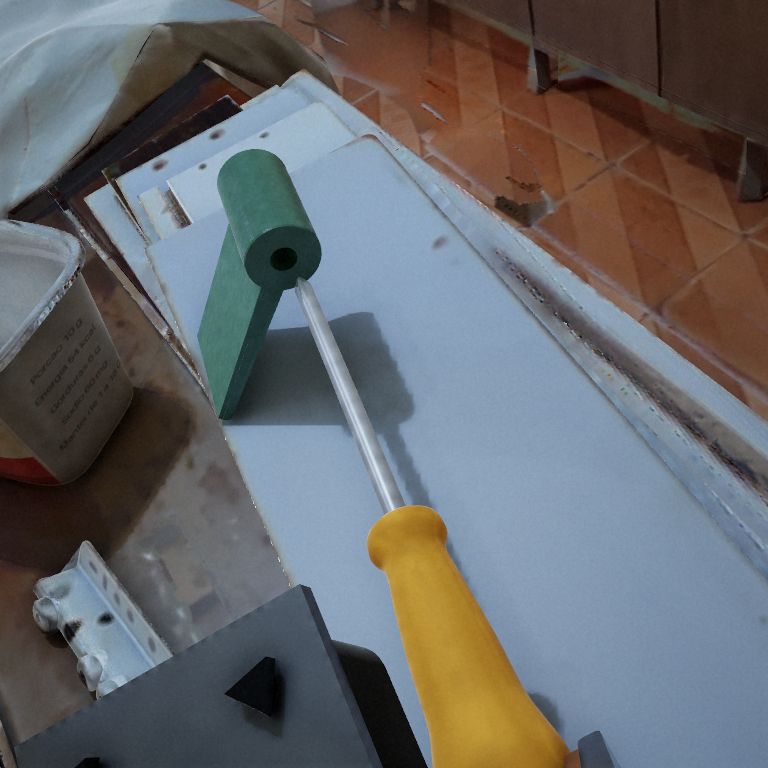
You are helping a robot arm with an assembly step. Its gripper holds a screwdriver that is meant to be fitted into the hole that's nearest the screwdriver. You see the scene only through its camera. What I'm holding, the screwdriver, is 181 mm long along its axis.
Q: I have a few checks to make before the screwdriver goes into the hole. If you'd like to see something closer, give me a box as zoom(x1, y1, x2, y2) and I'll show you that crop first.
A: zoom(220, 240, 350, 370)
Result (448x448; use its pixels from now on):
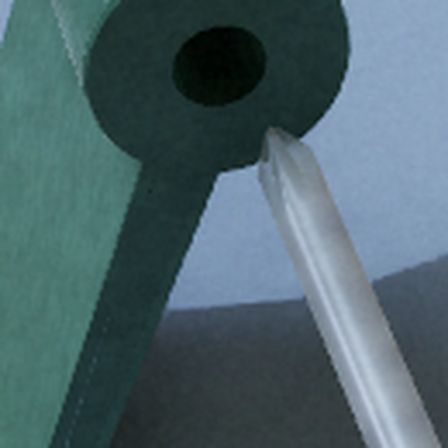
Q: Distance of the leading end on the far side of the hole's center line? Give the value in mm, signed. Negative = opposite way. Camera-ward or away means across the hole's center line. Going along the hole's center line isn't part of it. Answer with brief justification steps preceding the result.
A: Leading end at (270, 128), hole at (219, 66)
Gap along the axis ≈ 3.5 mm
Pushed straight in, it lands at (259, 102)
Its miss has a component of 48.4 px away from the camera
Scale that way ≈ 9.97 px/mm
Offset = 48.4 / 9.97 = 4.9 mm
Answer: 4.9
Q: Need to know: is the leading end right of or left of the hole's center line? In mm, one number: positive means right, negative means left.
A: 1.9
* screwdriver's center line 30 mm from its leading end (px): (369, 367)
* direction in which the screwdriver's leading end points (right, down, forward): [-0.31, -0.66, 0.68]
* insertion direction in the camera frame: [-0.31, -0.67, 0.67]
